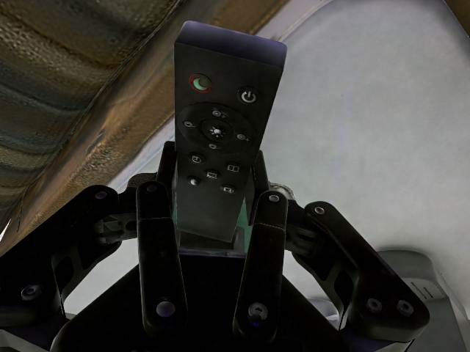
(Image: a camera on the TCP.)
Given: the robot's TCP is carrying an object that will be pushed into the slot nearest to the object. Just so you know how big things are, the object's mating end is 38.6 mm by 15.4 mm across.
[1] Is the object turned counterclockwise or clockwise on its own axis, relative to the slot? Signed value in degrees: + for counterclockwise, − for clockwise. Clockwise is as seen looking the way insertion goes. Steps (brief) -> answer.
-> Across its leading end, its midline runs from (179, 220) to (233, 233)
Matched to the slot, that would run from (178, 225) to (233, 228)
So it's rolled about 11° clockwise
Final answer: -11
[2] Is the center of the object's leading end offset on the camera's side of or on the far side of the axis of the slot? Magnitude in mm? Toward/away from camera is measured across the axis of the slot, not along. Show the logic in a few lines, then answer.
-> Leading end at (206, 227), slot at (209, 236)
Gap along the axis ≈ 1.0 mm
Pushed straight in, it lands at (206, 227)
Its miss has a component of 8.4 px away from the camera
Scale that way ≈ 1.28 px/mm
Offset = 8.4 / 1.28 = 6.6 mm
Final answer: 6.6 mm to the far side
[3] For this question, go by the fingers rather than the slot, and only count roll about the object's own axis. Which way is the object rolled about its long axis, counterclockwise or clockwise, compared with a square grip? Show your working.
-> Across its leading end, its midline runs from (179, 220) to (233, 233)
Square in the fingers, that would run from (178, 225) to (233, 228)
So it's rolled about 11° clockwise
Final answer: Clockwise
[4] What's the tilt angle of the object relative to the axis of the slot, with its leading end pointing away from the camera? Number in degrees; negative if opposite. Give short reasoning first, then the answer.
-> If it were straight, the object would be seen about 28° from end-on
It's seen about 25° from end-on
Its rear end leans 28 - 25 = 3° towards the camera, so its leading end points away from the camera
Final answer: 3
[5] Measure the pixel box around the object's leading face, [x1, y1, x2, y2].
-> [177, 213, 233, 242]
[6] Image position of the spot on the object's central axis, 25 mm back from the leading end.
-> (208, 210)
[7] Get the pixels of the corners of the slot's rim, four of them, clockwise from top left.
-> (180, 223), (238, 227), (238, 250), (178, 246)
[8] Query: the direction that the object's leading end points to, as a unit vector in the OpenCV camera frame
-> [-0.13, 0.55, 0.83]
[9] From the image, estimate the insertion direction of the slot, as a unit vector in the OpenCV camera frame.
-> [-0.14, 0.59, 0.80]
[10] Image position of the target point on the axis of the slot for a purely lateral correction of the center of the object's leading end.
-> (209, 235)
